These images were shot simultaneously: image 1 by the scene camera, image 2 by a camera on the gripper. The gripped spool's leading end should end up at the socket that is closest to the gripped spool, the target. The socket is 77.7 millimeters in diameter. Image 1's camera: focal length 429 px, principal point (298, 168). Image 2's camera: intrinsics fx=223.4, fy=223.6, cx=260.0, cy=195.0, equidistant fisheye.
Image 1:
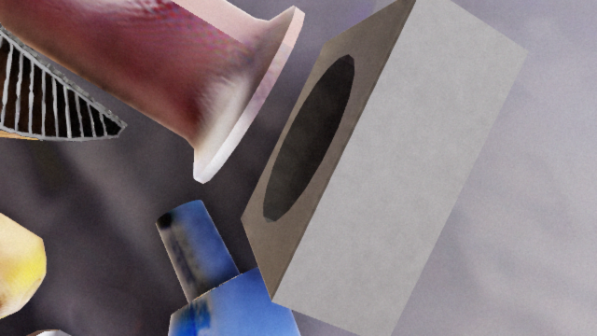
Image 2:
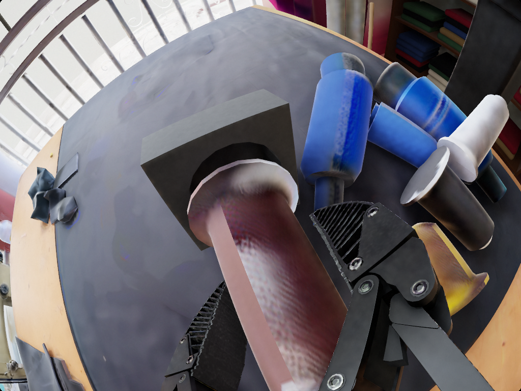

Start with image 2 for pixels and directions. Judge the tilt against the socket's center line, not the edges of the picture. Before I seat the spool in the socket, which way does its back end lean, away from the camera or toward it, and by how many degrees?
Toward the camera, by 3 degrees.
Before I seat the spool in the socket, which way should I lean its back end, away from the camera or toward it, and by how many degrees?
Away from the camera, by 3 degrees.
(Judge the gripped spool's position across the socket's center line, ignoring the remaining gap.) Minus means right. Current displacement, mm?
3.9 mm
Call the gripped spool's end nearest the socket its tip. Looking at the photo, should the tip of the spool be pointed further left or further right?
It should be pointed further left.
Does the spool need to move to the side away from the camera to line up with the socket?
Yes
